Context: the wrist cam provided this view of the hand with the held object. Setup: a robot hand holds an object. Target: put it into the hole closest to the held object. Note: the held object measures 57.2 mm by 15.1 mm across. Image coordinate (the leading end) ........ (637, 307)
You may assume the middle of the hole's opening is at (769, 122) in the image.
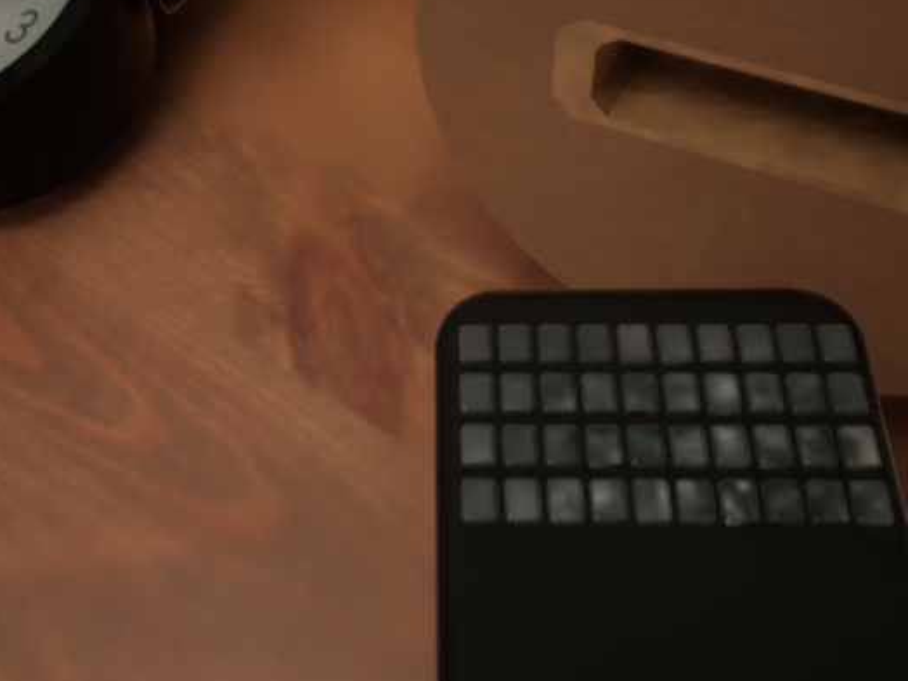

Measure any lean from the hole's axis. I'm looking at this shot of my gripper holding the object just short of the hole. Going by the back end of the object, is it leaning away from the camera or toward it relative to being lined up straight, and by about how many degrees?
Away from the camera, 2°

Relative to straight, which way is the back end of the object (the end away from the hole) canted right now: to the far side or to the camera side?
Far side

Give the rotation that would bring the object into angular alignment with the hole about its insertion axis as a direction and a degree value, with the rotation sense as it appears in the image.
anticlockwise 2 deg

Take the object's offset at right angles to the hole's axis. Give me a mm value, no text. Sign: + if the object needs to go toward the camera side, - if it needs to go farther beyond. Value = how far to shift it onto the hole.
2.1
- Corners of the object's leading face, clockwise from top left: (463, 283), (827, 281), (805, 330), (461, 331)
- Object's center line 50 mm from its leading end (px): (678, 658)
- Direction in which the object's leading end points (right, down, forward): [0.03, -0.82, 0.58]
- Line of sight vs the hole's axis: 41°
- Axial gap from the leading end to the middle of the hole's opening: 43.8 mm
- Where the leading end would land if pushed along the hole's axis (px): (733, 118)
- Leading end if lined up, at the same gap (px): (677, 315)
